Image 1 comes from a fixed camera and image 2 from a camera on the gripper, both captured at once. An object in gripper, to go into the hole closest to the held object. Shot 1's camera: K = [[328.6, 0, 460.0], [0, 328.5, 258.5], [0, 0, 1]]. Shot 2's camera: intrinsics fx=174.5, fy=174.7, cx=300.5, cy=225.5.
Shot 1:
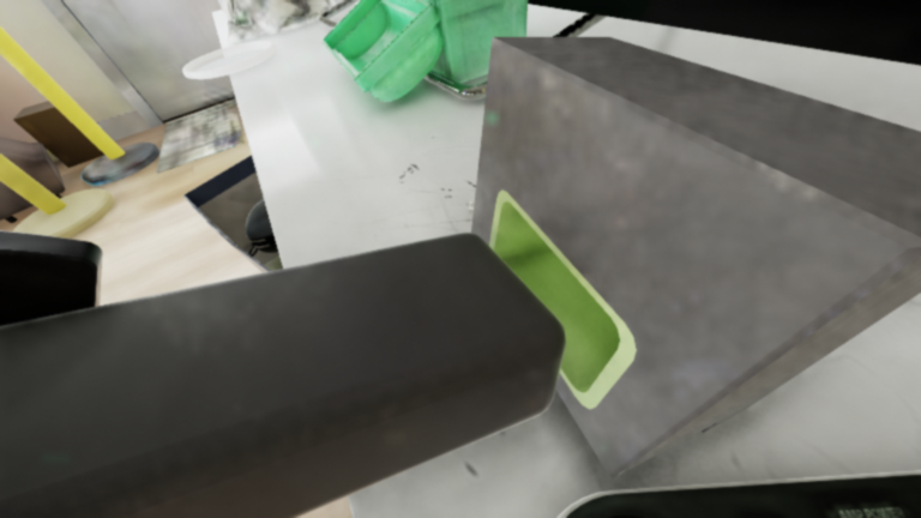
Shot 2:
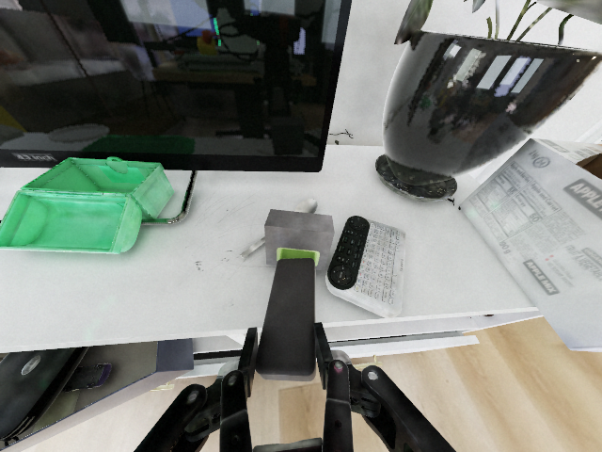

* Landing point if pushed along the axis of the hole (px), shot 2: (297, 259)
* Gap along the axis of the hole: 5.9 mm
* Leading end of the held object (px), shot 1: (514, 305)

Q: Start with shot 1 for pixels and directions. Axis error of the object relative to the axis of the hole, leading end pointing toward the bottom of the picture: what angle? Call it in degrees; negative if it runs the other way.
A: 0
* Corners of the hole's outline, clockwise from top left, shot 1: (503, 195), (627, 336), (581, 399), (491, 262)

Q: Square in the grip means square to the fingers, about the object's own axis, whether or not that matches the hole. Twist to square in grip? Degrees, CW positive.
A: +9°

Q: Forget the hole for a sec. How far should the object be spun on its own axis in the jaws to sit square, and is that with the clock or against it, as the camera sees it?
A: 9 degrees with the clock
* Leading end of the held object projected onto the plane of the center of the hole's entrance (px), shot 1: (534, 299)
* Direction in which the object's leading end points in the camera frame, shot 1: [0.93, -0.21, 0.30]

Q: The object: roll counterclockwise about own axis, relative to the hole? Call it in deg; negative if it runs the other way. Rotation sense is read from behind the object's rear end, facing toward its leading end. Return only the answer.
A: +11

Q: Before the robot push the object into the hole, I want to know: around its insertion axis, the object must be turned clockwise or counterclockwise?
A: Clockwise
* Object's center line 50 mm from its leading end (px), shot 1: (295, 369)

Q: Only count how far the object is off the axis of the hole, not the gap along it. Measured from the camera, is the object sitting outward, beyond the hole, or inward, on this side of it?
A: Outward

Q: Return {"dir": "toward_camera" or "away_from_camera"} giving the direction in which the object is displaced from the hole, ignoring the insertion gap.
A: {"dir": "away_from_camera"}
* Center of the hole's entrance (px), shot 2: (297, 257)
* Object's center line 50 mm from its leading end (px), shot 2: (293, 302)
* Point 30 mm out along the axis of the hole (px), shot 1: (420, 322)
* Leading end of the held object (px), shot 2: (297, 263)
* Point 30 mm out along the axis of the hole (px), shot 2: (295, 277)
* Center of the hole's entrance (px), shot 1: (539, 288)

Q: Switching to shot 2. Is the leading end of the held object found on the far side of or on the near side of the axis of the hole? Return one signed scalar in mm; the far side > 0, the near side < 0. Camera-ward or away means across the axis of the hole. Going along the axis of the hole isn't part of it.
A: +4.6

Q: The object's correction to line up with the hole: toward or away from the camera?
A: Toward
